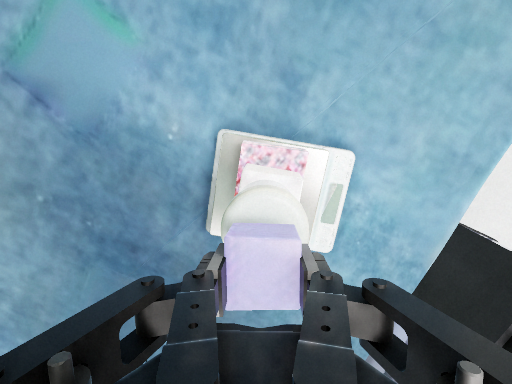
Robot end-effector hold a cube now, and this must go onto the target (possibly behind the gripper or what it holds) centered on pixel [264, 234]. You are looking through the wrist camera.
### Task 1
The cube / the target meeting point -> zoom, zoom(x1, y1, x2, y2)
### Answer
zoom(180, 140, 350, 310)
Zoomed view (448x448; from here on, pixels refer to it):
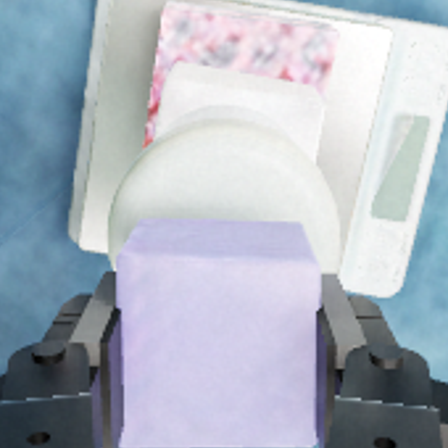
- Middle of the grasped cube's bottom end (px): [221, 293]
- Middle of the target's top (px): [222, 247]
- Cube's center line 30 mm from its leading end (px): [219, 345]
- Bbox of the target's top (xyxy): [116, 144, 329, 344]
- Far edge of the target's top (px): [220, 345]
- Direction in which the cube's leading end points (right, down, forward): [0.04, -0.11, 0.99]
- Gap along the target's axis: 3.1 mm
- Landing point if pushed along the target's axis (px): [221, 287]

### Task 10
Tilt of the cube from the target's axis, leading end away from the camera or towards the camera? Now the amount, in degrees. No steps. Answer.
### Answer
Away, 7°

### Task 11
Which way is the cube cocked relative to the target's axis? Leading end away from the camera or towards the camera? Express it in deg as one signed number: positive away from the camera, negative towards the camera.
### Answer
7

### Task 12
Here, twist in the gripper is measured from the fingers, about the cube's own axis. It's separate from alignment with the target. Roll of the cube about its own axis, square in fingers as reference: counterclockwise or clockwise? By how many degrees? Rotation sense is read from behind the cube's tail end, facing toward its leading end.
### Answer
Counterclockwise, 1°

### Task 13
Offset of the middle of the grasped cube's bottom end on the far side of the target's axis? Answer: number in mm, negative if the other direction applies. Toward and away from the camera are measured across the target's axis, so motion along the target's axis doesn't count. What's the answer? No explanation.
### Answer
9.9

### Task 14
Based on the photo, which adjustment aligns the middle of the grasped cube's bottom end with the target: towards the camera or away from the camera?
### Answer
Towards
